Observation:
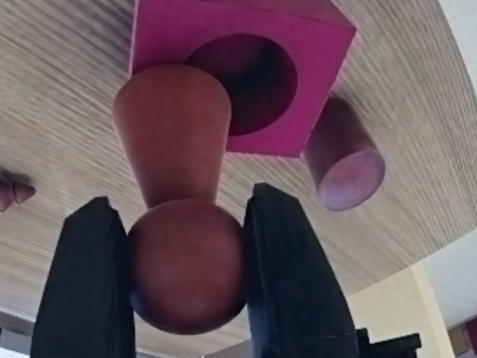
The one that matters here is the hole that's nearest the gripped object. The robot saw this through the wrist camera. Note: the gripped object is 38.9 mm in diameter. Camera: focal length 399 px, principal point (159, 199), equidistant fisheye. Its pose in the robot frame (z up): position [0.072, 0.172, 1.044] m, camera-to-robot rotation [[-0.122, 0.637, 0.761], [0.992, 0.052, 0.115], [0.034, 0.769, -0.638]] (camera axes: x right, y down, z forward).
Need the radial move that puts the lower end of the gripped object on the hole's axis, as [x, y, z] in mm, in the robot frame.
[-10.4, 20.3, 0.0]
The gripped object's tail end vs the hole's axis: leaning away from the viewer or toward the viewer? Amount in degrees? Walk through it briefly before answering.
If it were straight, the gripped object would be seen about 38° from end-on
It's seen about 39° from end-on
Its tail end leans 39 - 38 = 1° away from the viewer, so its leading end points toward the viewer
Answer: away, 1 deg
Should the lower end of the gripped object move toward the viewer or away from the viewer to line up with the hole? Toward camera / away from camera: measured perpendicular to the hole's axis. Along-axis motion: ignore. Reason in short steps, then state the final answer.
Leading end at (171, 113), hole at (237, 89)
Gap along the axis ≈ 2.5 mm
Pushed straight in, it lands at (171, 108)
Its miss has a component of 6.6 px away from the viewer
Scale that way ≈ 2.44 px/mm
Offset = 6.6 / 2.44 = 2.7 mm
Answer: toward
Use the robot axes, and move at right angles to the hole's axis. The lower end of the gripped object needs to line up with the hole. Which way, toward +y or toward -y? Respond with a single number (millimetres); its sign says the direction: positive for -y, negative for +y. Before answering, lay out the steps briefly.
Move to the right ≈ 22.7 mm, along [-0.35, 0.94, 0.00]
Move away from the viewer ≈ -2.7 mm, along [0.94, 0.35, 0.00]
y: 22.7 × 0.94 + -2.7 × 0.35 = 20.4 mm
Answer: -20.4
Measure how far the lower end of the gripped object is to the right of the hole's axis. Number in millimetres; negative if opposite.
-22.7
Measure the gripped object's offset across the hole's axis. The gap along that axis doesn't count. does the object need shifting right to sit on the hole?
yes
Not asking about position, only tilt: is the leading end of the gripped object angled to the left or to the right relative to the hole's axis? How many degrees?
0 deg
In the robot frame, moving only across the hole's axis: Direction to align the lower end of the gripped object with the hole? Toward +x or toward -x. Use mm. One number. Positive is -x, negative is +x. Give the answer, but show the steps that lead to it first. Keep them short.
Move to the right ≈ 22.7 mm, along [-0.35, 0.94, 0.00]
Move away from the viewer ≈ -2.7 mm, along [0.94, 0.35, 0.00]
x: 22.7 × -0.35 + -2.7 × 0.94 = -10.5 mm
Answer: +10.5
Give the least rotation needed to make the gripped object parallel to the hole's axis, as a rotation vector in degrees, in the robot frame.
[0, -1, 0]
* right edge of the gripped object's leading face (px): (230, 102)
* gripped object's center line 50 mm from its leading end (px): (183, 244)
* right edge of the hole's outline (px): (297, 79)
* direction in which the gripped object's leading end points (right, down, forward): [-0.04, -0.78, 0.63]
